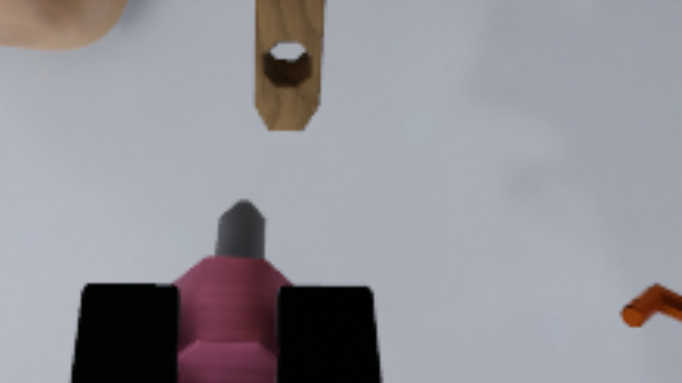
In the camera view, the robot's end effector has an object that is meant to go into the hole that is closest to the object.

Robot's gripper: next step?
Shift the object 5.2 mm to the right and 2.7 mm nearer to the camera. Then slide it straight in.

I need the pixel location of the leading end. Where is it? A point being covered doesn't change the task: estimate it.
(244, 207)

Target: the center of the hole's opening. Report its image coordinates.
(288, 64)

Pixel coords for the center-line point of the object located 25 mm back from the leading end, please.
(231, 348)

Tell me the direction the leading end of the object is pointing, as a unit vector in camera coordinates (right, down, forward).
[0.01, -0.57, 0.82]

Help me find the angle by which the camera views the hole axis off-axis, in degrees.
24 degrees

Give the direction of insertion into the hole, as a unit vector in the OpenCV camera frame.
[-0.01, -0.58, 0.81]

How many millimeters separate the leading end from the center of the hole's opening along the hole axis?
32.2 mm

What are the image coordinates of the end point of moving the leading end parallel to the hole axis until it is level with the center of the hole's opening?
(249, 82)

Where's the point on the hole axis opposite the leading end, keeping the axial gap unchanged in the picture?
(291, 186)

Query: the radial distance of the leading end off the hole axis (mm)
5.8 mm
